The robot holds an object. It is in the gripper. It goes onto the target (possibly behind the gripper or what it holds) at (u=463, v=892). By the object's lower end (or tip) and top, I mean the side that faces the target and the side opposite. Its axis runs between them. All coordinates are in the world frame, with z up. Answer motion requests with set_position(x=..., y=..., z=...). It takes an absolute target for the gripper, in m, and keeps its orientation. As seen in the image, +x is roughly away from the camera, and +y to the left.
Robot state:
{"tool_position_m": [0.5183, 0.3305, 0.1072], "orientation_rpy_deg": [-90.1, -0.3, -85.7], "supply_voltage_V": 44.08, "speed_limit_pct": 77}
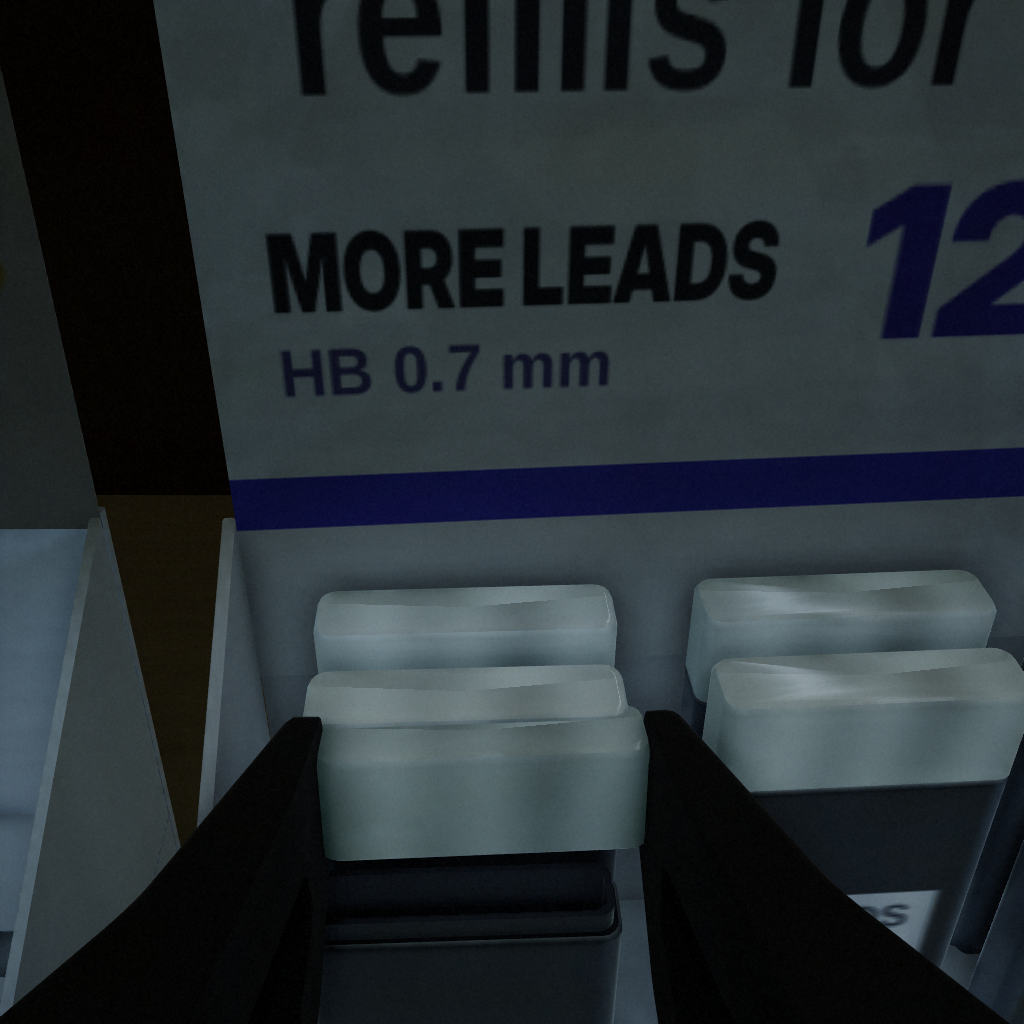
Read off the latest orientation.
[-90.1, -0.3, -85.7]
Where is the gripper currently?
[0.5183, 0.3305, 0.1072]
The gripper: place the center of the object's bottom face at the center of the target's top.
set_position(x=0.5149, y=0.3325, z=0.1016)
